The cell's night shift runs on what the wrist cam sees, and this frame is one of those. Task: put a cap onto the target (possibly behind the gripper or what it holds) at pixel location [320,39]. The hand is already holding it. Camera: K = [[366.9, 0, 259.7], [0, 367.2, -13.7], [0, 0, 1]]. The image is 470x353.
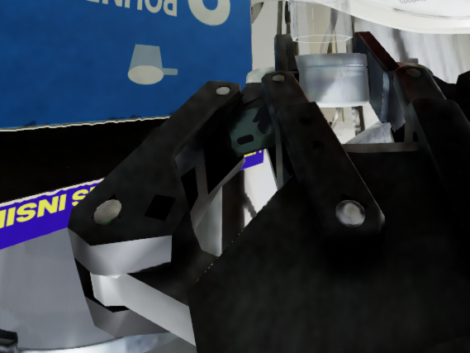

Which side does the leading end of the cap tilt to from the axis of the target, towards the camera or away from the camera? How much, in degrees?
towards, 1°
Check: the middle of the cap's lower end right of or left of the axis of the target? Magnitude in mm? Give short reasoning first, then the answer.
Leading end at (327, 55), target at (320, 39)
Gap along the axis ≈ 7.6 mm
Pushed straight on, it lands at (326, 37)
Its miss has a component of 5.8 px right
Scale that way ≈ 2.37 px/mm
Offset = 5.8 / 2.37 = 2.4 mm
Answer: right, 2.4 mm
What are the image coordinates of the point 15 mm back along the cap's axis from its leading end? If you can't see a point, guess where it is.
(330, 93)
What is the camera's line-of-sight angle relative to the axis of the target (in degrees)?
82°
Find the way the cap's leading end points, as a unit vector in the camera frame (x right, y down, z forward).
[-0.02, -0.97, 0.26]
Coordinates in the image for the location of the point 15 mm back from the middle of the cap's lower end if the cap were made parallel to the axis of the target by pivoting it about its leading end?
(330, 93)
